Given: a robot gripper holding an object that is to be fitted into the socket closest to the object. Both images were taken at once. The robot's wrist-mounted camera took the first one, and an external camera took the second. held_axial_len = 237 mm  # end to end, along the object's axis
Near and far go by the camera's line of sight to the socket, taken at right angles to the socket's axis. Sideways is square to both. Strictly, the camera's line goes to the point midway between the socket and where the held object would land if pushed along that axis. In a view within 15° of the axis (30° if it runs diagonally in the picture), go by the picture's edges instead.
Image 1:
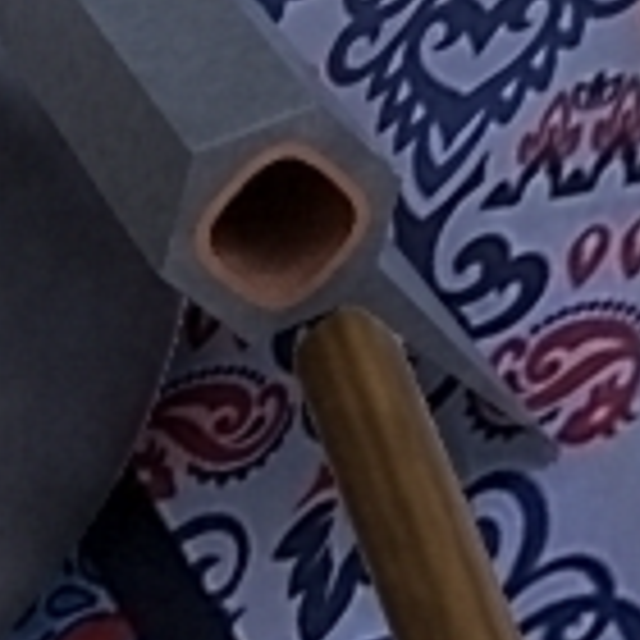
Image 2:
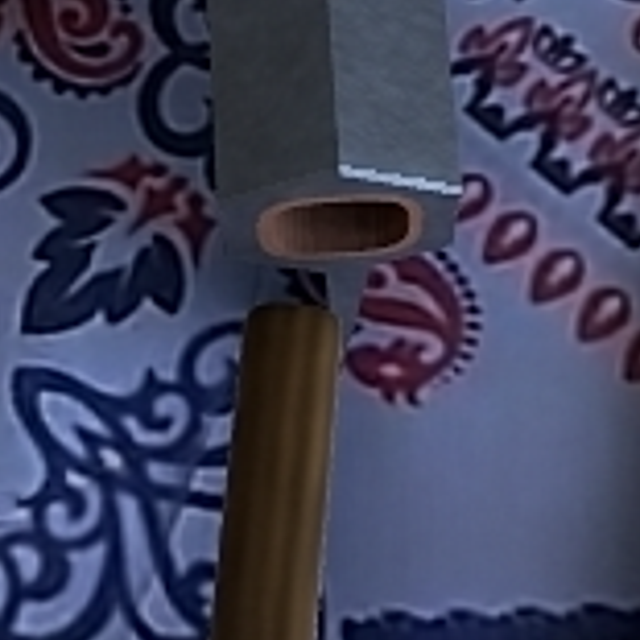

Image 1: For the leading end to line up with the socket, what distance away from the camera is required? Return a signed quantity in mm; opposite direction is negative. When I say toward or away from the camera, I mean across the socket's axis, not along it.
-9
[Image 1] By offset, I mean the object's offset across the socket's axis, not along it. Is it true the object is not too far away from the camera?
No
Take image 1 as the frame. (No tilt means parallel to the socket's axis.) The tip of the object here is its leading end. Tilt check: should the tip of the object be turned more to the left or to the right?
left
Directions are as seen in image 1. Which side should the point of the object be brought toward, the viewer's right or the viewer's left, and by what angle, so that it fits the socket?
The viewer's left, 9°
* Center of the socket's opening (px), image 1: (283, 227)
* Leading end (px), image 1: (344, 348)
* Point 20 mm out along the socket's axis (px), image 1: (392, 371)
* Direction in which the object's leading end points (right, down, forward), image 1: [-0.30, -0.67, 0.68]
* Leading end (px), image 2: (294, 318)
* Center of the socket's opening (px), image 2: (340, 228)
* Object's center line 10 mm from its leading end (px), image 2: (281, 449)
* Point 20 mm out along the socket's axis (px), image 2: (360, 511)
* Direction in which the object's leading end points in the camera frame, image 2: [0.07, -0.90, 0.43]
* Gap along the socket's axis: 3 mm
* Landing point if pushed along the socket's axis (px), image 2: (291, 273)
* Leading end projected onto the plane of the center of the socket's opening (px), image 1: (326, 324)
